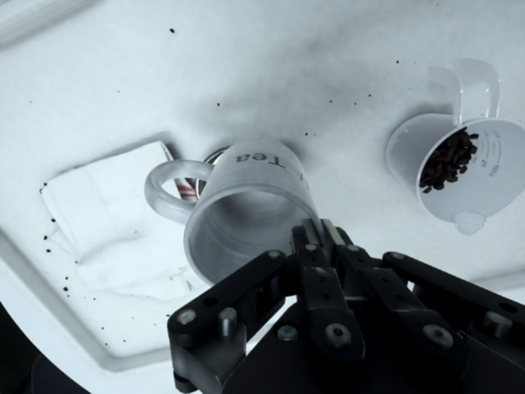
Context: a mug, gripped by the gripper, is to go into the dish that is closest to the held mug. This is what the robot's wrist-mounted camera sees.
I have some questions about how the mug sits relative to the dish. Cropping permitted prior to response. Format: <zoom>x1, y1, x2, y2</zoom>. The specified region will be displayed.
<zoom>110, 10, 390, 290</zoom>
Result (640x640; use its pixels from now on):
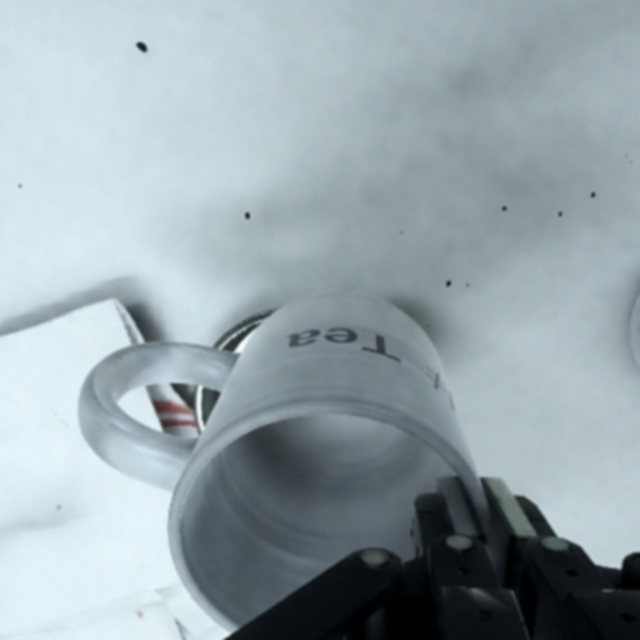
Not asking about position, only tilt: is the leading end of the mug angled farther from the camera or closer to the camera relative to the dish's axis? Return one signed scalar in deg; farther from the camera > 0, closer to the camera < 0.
-3
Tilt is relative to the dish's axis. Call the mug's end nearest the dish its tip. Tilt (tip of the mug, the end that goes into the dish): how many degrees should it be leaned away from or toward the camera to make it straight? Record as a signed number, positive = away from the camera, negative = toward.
3°
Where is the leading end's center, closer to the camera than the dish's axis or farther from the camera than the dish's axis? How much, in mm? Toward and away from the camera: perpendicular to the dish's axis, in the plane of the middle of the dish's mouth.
closer, 24.3 mm
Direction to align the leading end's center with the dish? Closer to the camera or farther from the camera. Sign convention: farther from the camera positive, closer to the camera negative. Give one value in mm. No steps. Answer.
+24.3
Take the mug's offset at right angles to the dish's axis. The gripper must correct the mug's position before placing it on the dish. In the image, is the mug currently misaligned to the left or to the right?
To the right
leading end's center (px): x=339, y=394
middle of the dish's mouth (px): x=302, y=416
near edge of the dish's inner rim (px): x=321, y=318
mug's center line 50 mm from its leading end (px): x=335, y=459
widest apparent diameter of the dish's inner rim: 203 px
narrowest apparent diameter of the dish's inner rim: 184 px
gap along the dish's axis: 25.9 mm
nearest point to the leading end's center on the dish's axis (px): x=296, y=442
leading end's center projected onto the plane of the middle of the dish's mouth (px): x=342, y=372
